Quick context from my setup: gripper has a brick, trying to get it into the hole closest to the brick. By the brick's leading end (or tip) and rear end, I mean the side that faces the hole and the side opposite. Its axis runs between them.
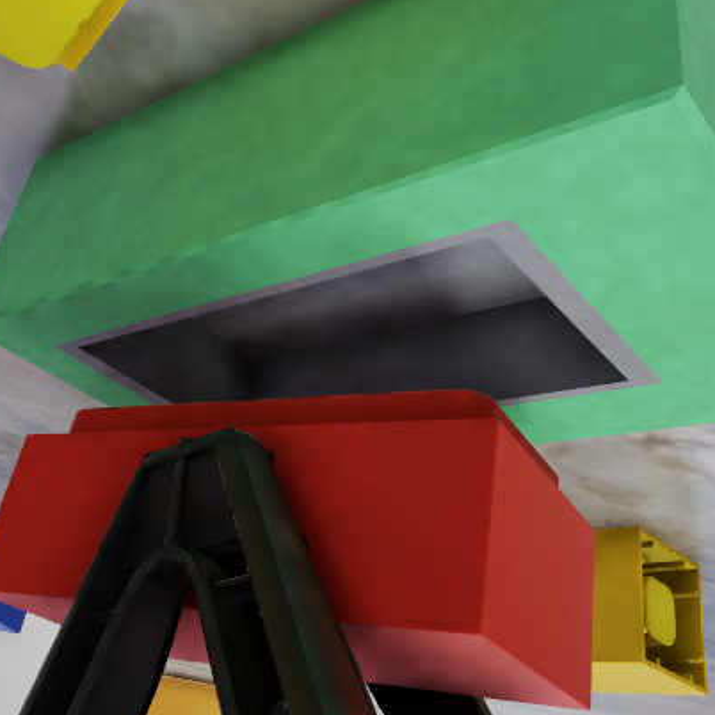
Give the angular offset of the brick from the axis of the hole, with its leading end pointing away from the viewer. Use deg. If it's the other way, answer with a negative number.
-1.3
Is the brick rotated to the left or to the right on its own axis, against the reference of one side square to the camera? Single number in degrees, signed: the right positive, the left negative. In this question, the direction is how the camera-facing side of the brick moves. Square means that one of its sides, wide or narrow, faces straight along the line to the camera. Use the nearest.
-34.4
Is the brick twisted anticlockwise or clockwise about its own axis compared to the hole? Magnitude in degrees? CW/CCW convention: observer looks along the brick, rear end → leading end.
Clockwise, 9.0°
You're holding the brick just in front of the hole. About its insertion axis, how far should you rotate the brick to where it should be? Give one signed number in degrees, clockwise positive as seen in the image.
-9.0°
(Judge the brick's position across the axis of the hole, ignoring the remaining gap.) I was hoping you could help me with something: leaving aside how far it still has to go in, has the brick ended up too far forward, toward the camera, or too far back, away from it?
back
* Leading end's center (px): [304, 443]
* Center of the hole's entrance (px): [331, 362]
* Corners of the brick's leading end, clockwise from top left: [66, 408], [484, 385], [566, 482], [184, 482]
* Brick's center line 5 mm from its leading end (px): [296, 482]
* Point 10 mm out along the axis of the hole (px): [318, 436]
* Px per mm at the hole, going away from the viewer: 3.4
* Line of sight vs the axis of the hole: 64.2°
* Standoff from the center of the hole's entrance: 9.7 mm
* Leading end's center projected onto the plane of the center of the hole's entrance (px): [317, 374]
